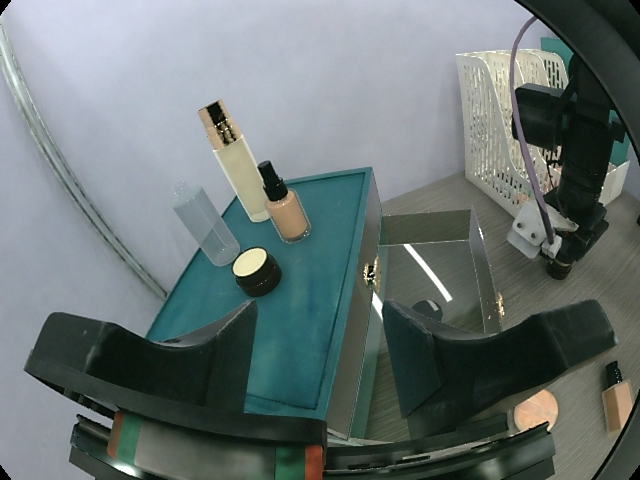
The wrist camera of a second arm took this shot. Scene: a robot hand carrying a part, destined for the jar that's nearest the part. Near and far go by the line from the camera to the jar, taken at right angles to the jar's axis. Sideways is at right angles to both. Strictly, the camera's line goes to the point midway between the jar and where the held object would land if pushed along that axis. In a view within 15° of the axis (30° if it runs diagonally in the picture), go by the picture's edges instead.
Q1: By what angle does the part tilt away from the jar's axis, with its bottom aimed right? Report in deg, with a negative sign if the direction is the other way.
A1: 0.3
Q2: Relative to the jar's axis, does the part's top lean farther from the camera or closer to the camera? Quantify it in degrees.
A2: 0.1° farther
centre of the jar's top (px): (562, 257)
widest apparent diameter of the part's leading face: 27 px
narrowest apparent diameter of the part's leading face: 19 px
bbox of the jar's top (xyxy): [551, 247, 573, 267]
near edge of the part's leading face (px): (560, 262)
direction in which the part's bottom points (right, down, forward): [0.30, 0.72, 0.62]
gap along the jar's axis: 9 mm
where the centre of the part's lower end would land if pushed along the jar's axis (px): (562, 257)
